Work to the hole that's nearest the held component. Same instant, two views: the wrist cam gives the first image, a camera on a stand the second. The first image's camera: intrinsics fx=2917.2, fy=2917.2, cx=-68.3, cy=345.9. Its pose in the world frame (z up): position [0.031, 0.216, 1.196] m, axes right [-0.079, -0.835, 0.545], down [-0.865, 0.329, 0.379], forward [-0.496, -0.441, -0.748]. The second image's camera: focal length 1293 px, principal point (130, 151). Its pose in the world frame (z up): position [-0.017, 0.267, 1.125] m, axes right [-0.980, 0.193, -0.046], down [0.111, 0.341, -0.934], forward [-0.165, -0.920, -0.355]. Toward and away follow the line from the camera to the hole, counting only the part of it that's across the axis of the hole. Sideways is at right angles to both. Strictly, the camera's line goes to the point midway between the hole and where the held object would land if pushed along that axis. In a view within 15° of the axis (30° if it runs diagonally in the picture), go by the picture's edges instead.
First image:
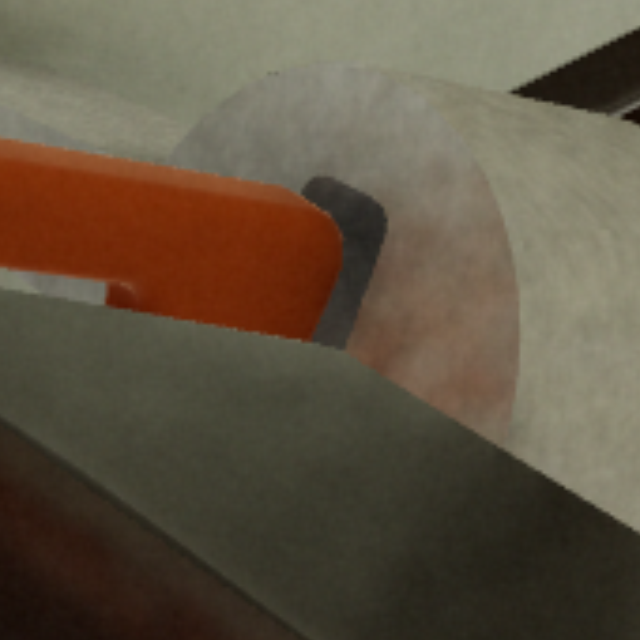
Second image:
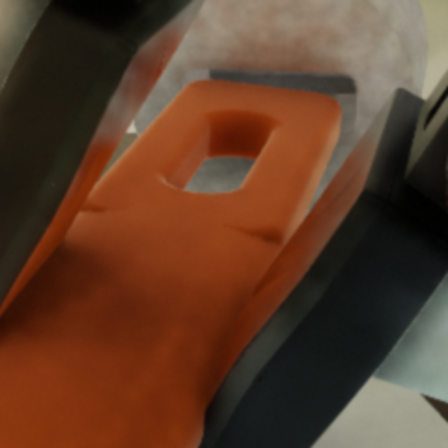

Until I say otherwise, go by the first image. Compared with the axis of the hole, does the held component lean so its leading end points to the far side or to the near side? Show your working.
If it were straight, the held component would be seen about 45° from end-on
It's seen about 42° from end-on
Its rear end leans 45 - 42 = 3° to the near side, so its leading end points to the far side
So: far side
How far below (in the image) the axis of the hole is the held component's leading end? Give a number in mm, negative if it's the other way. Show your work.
Leading end at (278, 348), hole at (292, 354)
Gap along the axis ≈ 1.2 mm
Pushed straight in, it lands at (292, 350)
Its miss has a component of 4.3 px toward the top of the picture
Scale that way ≈ 15.87 px/mm
Offset = 4.3 / 15.87 = 0.3 mm
So: -0.3
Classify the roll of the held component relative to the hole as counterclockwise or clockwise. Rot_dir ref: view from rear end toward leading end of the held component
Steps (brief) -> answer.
Across its leading end, its midline runs from (223, 475) to (336, 217)
Matched to the hole, that would run from (231, 481) to (327, 212)
So it's rolled about 5° clockwise
So: clockwise
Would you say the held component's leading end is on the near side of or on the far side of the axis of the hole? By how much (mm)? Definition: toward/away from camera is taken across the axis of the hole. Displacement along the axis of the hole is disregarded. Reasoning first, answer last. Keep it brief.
The first image: leading end at (278, 348), hole at (292, 354)
The second image: leading end at (265, 105), hole at (268, 100)
Let g be the gap along the axis, d the offset away from the first image's camera, and s the offset downward in the first image
s ≈ -0.3 mm
In the first image it looks 0.9 mm out along the axis: 0.71 g + 0.71 d = 0.9
In the second image it looks -0.1 mm across the axis (right is positive): 0.69 d + 0.72 s = -0.1
Solving: g = 1.1 mm, d = 0.2 mm
So: 0.2 mm to the far side
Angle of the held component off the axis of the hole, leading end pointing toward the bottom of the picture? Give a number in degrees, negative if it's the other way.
-1
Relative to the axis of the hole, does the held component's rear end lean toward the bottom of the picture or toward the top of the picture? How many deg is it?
1 degree down
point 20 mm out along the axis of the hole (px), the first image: (52, 324)
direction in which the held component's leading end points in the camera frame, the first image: [0.75, 0.07, 0.65]
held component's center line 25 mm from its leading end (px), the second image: (225, 167)
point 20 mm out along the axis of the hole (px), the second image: (239, 156)
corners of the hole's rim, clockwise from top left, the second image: (182, 68), (356, 73), (356, 134), (184, 126)
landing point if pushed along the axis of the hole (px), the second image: (266, 102)
